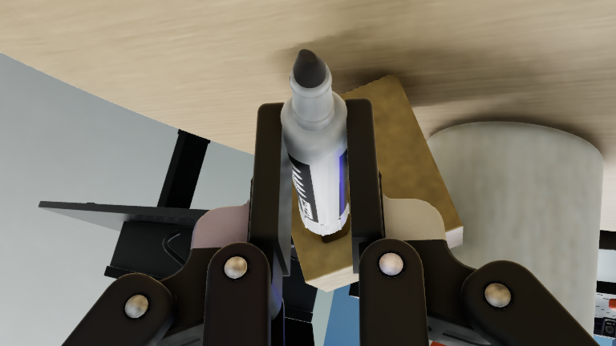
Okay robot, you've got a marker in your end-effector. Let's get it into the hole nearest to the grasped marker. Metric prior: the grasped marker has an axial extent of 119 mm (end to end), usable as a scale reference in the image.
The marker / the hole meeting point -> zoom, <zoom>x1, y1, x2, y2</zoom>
<zoom>210, 100, 380, 270</zoom>
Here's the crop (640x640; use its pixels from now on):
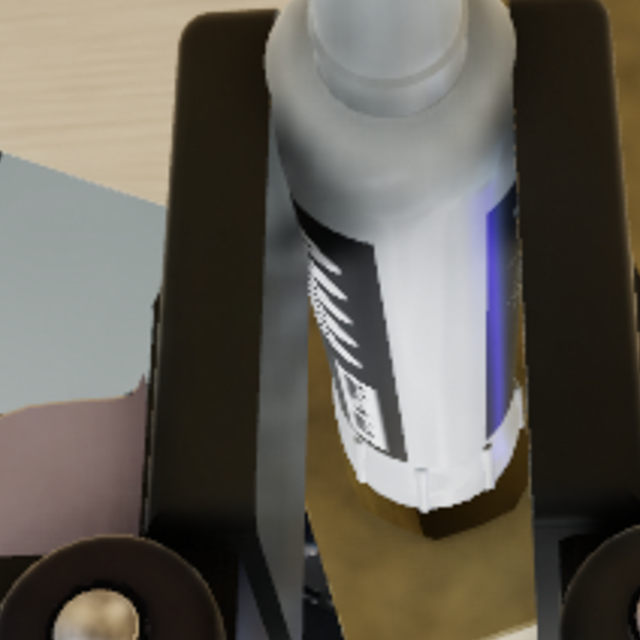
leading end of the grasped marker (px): [429, 420]
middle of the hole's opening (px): [441, 431]
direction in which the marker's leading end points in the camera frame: [0.05, 0.32, 0.95]
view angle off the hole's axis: 19 degrees
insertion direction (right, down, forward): [0.27, 0.31, 0.91]
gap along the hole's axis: 6.6 mm
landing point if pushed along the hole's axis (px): [443, 435]
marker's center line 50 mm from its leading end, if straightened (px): [286, 274]
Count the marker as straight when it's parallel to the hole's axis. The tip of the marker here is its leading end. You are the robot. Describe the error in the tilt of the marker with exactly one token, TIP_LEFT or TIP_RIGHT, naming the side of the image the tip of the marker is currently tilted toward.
TIP_LEFT
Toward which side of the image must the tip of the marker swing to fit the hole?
Right
